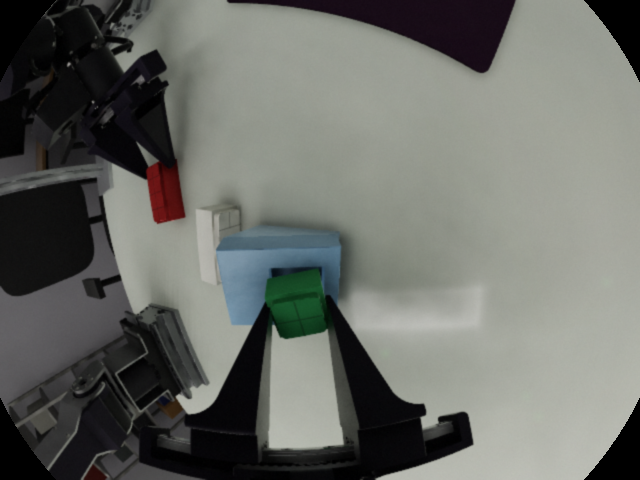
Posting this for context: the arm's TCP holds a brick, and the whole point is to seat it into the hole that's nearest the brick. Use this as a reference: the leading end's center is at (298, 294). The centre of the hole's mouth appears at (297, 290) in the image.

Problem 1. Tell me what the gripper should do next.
Roll the brick 11.4° clockwise, as seen from its rear end. Shift the brick 1.7 mm away from the viewer. Then slide it straight in.
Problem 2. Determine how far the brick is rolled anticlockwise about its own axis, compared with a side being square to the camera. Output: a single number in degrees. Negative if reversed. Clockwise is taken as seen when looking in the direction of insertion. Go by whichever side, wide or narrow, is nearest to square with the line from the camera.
10.8
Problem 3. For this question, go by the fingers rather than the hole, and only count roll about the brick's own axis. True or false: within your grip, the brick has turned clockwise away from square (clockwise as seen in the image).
False
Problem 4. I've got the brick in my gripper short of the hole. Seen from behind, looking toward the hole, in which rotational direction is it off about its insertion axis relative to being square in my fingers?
Counter-clockwise
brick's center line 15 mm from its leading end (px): (299, 309)
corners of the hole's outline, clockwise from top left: (268, 268), (324, 266), (323, 309), (273, 312)
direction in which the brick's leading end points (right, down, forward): [-0.10, -0.39, 0.92]
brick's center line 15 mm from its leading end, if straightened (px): (299, 309)
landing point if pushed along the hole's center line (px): (297, 288)
